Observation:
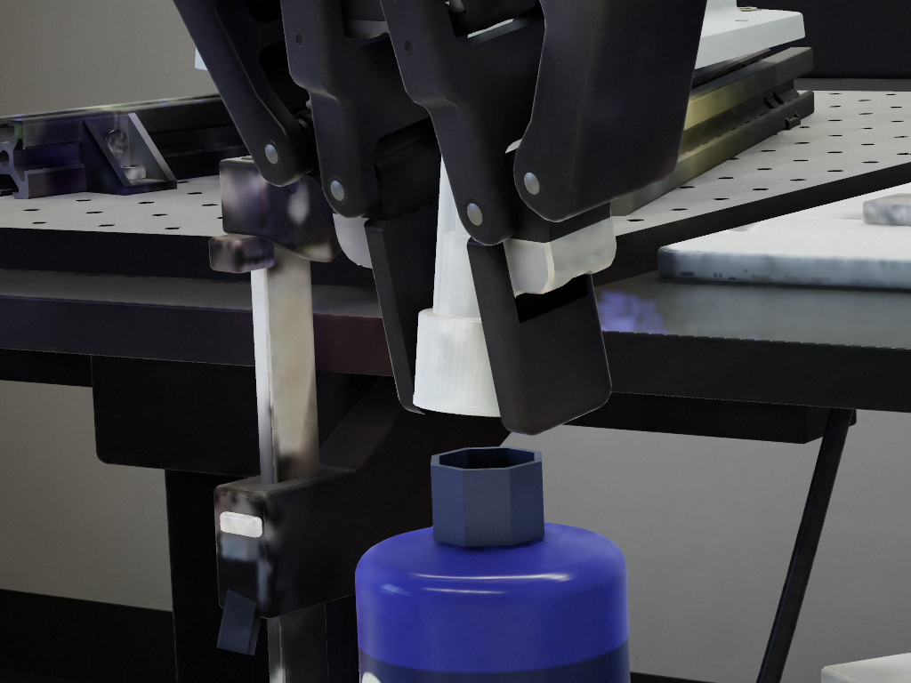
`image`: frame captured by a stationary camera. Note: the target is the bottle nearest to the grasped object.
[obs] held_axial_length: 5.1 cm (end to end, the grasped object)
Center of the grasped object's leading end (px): (488, 407)
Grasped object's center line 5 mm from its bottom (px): (490, 380)
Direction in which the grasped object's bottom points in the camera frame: [-0.05, 0.99, 0.10]
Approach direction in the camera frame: [0.04, 0.98, 0.17]
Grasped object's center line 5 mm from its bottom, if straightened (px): (487, 380)
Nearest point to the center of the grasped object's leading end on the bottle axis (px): (484, 401)
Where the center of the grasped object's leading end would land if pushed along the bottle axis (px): (490, 465)
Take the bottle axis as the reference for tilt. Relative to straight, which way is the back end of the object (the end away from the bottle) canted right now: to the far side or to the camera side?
Far side
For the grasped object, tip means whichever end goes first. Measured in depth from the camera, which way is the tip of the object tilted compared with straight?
Toward the camera
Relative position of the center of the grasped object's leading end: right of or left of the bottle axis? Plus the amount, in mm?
Right, 0.7 mm
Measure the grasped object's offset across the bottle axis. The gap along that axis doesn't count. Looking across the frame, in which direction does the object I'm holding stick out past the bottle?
To the right.
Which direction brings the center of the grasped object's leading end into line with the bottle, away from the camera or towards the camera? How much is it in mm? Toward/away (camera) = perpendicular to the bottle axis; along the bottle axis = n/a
Away, 6.3 mm
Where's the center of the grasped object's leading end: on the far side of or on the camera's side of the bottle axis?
Camera's side
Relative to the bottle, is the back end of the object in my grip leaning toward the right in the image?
Yes
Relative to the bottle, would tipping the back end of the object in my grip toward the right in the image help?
No
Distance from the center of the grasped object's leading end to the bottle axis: 6.4 mm
